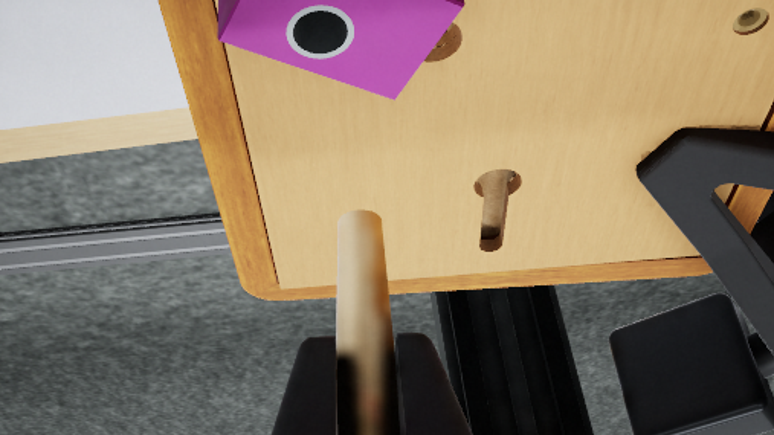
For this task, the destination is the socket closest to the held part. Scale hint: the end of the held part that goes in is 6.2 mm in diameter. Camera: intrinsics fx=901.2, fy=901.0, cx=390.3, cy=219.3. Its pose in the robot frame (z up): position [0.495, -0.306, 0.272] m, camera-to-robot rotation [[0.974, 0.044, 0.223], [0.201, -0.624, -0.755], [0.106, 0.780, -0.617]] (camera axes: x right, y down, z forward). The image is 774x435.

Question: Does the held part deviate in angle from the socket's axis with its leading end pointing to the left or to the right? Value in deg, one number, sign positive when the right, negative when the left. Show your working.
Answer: Leading end at (360, 222)
20 mm back along its center line: (366, 382)
If it were straight, that would be at (376, 377)
The difference has a component of 10.8 px to the left
At about 9.86 px/mm, that's 10.8 / 9.86 = 1.1 mm
Its tail end leans asin(1.1 / 20) = 3° that way, so its leading end points to the right
Answer: 3
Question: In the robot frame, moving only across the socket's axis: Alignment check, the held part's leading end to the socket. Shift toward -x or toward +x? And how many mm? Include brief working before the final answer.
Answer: Move to the right ≈ -2.5 mm, along [0.97, 0.23, 0.00]
Move further from the camera ≈ -5.8 mm, along [0.23, -0.97, 0.00]
x: -2.5 × 0.97 + -5.8 × 0.23 = -3.8 mm
Answer: 3.8 mm -x
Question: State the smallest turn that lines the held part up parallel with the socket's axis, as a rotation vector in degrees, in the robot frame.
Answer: [-3, 2, 0]
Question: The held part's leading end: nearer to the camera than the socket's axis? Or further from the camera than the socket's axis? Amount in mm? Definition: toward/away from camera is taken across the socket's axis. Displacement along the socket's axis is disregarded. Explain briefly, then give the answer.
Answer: Leading end at (360, 222), socket at (320, 32)
Gap along the axis ≈ 26.8 mm
Pushed straight in, it lands at (343, 65)
Its miss has a component of 34.3 px further from the camera
Scale that way ≈ 5.9 px/mm
Offset = 34.3 / 5.9 = 5.8 mm
Answer: 5.8 mm further
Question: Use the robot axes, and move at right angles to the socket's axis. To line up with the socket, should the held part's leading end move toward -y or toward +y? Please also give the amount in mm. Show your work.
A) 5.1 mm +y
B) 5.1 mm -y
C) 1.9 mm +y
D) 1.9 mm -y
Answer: Move to the right ≈ -2.5 mm, along [0.97, 0.23, 0.00]
Move further from the camera ≈ -5.8 mm, along [0.23, -0.97, 0.00]
y: -2.5 × 0.23 + -5.8 × -0.97 = 5.1 mm
Answer: A
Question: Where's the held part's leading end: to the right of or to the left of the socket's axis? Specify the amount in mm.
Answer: 2.5 mm right
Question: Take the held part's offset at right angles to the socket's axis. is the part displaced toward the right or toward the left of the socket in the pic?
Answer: toward the right
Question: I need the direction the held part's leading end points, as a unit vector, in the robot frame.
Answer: [0.04, 0.06, -1.00]
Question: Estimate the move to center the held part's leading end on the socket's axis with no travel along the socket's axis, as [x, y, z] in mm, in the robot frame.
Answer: [-3.8, 5.1, 0.0]
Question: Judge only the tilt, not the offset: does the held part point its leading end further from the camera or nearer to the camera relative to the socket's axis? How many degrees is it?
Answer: 3° nearer
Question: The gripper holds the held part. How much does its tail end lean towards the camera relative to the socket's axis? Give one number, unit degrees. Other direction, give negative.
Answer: -3
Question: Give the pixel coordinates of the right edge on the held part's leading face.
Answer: (382, 221)
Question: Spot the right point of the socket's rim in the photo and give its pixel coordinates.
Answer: (347, 30)
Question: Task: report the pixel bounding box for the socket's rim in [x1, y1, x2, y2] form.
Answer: [293, 10, 347, 53]
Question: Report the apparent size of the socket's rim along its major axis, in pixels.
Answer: 55
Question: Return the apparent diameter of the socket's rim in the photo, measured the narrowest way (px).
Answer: 43
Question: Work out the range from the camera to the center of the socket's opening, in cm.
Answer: 11.8 cm
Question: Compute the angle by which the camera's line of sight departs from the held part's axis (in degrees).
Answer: 55
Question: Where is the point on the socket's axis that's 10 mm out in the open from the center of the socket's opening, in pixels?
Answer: (325, 86)
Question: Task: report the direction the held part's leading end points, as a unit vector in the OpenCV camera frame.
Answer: [-0.05, -0.81, 0.58]
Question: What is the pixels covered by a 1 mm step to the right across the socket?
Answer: 7.8
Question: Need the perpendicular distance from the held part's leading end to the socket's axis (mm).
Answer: 6.3
